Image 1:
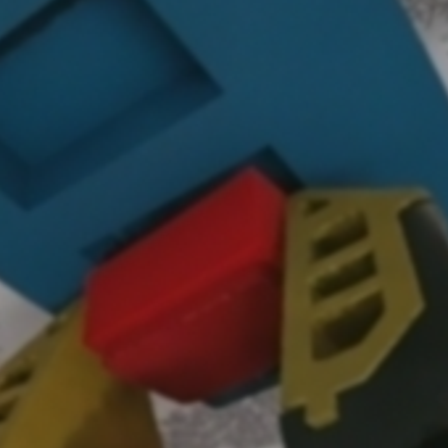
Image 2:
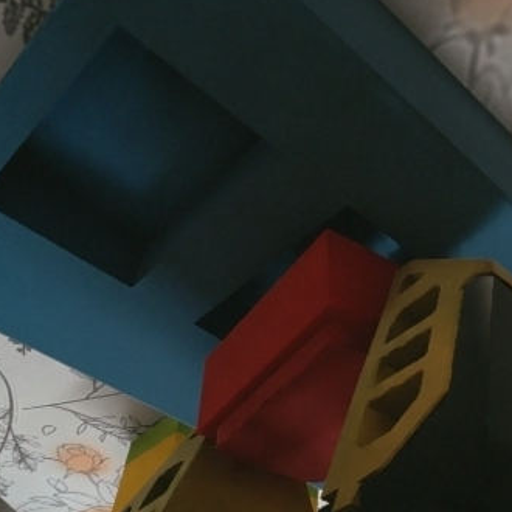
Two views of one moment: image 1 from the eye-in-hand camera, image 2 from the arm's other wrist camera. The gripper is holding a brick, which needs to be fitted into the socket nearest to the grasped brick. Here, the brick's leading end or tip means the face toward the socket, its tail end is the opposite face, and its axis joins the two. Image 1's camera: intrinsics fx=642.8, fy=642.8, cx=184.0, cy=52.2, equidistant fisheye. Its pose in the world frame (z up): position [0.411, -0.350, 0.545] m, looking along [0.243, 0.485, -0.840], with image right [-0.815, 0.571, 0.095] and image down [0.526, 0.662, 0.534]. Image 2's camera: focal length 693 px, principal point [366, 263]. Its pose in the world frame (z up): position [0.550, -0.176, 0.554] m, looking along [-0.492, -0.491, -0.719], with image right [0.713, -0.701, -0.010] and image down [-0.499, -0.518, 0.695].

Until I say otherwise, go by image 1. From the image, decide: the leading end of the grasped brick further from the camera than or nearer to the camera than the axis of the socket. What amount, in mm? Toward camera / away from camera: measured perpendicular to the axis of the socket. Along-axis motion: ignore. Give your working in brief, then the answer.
Image 1: leading end at [212, 261], socket at [211, 242]
Image 2: leading end at [323, 326], socket at [323, 308]
Let g be the gap along the axis, d the offset away from image 1's camera, and s the offset to the right in image 1
s ≈ -0.4 mm
In image 1 it looks 4.2 mm out along the axis: 0.77 g + 0.64 d = 4.2
In image 2 it looks 3.8 mm out along the axis: 0.74 g - 0.62 d + 0.26 s = 3.8
Solving: g = 5.4 mm, d = 0.1 mm
Final answer: 0.1 mm further
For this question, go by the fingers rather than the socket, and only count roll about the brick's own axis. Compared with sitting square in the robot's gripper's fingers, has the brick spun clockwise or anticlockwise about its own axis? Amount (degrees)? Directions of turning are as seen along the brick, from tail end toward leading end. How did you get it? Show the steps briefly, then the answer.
Across its leading end, its midline runs from [137, 305] to [299, 206]
Square in the fingers, that would run from [128, 299] to [308, 214]
So it's rolled about 8° anticlockwise
Final answer: 8 degrees anticlockwise
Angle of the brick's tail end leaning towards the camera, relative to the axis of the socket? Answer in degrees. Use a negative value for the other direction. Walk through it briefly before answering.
If it were straight, the brick would be seen about 52° from end-on
It's seen about 50° from end-on
Its tail end leans 52 - 50 = 2° nearer to the camera, so its leading end points further from the camera
Final answer: 2
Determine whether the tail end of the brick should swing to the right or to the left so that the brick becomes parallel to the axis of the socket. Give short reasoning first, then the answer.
Leading end at [212, 261]
20 mm back along its center line: [218, 336]
If it were straight, that would be at [225, 336]
The difference has a component of 7.0 px to the left
At about 5.04 px/mm, that's 7.0 / 5.04 = 1.4 mm
Its tail end leans asin(1.4 / 20) = 4° that way, so its leading end points to the right
Final answer: Right
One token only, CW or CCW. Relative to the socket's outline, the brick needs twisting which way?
CW
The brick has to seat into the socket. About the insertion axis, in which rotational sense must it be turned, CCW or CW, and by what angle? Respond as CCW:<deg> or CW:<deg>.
CW:8
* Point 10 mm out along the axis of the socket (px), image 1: [217, 276]
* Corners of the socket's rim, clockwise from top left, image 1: [76, 251], [269, 143], [341, 228], [166, 315]
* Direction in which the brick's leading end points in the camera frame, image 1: [-0.02, -0.52, 0.85]
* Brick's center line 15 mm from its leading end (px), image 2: [325, 383]
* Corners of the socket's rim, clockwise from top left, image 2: [193, 323], [347, 204], [460, 292], [304, 388]
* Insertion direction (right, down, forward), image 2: [0.01, -0.70, 0.72]
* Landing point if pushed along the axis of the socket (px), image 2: [324, 307]
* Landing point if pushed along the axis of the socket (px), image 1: [209, 242]
